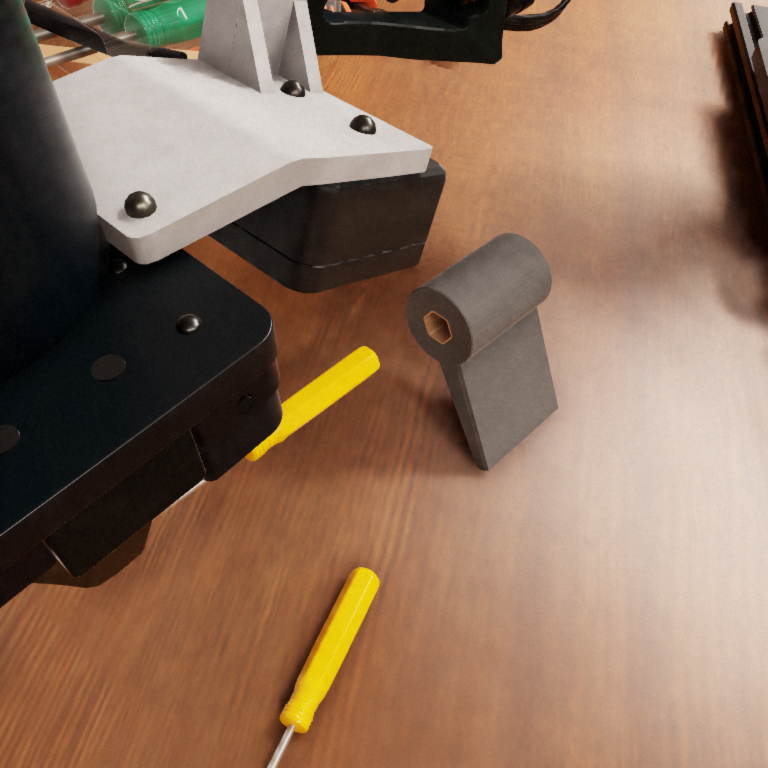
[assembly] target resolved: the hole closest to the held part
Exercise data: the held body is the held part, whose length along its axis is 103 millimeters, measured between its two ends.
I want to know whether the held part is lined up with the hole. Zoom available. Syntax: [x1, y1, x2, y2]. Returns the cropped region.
[230, 200, 490, 460]
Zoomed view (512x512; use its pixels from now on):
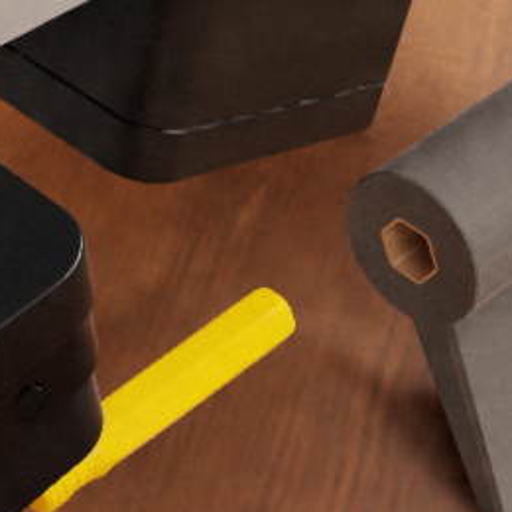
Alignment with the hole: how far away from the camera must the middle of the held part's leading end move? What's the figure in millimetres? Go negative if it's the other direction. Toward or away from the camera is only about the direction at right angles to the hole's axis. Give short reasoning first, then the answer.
Leading end at [280, 307], hole at [409, 251]
Gap along the axis ≈ 26.5 mm
Pushed straight in, it lands at [388, 232]
Its miss has a component of 5.8 px away from the camera
Scale that way ≈ 3.62 px/mm
Offset = 5.8 / 3.62 = 1.6 mm
So: -1.6
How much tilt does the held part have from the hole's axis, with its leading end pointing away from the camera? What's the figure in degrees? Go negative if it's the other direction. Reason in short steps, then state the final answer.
If it were straight, the held part would be seen about 57° from end-on
It's seen about 58° from end-on
Its rear end leans 58 - 57 = 1° away from the camera, so its leading end points towards the camera
So: -1
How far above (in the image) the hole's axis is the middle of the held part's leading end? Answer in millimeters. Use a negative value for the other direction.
4.6
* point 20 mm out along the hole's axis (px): [328, 308]
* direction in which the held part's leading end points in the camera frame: [0.68, -0.52, 0.52]
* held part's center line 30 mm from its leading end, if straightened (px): [141, 404]
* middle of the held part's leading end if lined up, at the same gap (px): [301, 328]
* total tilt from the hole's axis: 1 degree
